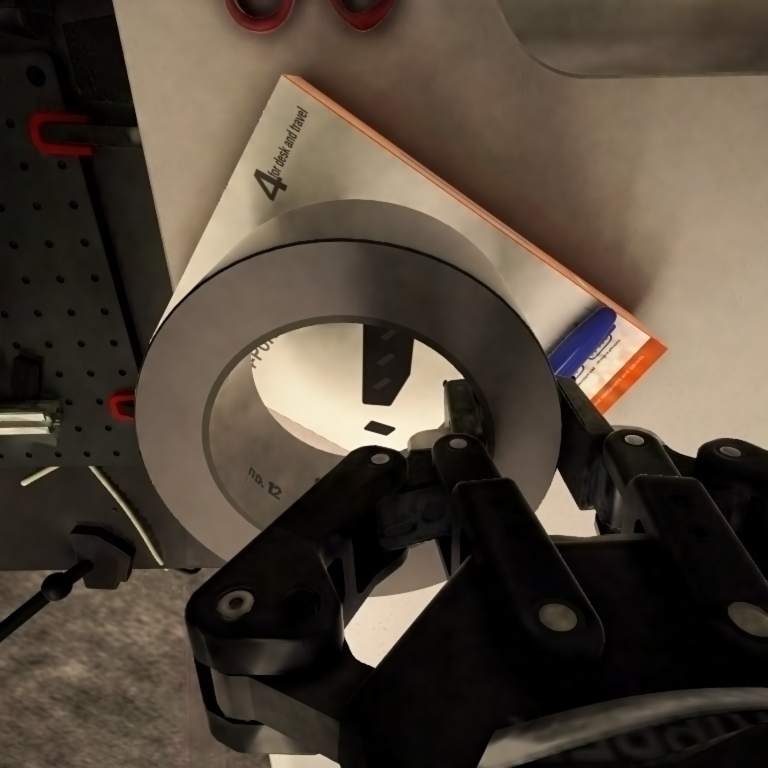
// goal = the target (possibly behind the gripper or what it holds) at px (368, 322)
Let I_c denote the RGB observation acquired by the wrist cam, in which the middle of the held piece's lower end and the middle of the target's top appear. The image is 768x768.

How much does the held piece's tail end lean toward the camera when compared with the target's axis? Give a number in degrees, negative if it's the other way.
0

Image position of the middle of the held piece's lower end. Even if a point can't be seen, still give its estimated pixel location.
[358, 369]

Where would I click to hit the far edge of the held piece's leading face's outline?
[345, 496]

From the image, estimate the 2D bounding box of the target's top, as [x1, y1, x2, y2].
[147, 72, 600, 494]

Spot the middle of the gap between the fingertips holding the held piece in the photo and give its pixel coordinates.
[507, 409]

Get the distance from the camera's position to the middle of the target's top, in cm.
24.1 cm

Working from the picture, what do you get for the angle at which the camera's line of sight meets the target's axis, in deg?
22°

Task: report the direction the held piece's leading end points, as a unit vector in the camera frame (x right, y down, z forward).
[0.02, -0.48, 0.88]

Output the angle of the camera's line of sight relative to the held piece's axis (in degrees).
27°

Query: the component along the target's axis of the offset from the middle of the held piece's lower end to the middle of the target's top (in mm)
49 mm

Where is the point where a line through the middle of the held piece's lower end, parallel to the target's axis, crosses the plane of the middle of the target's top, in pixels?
[364, 319]

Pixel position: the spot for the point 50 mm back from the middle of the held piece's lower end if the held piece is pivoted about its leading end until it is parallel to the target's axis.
[349, 450]
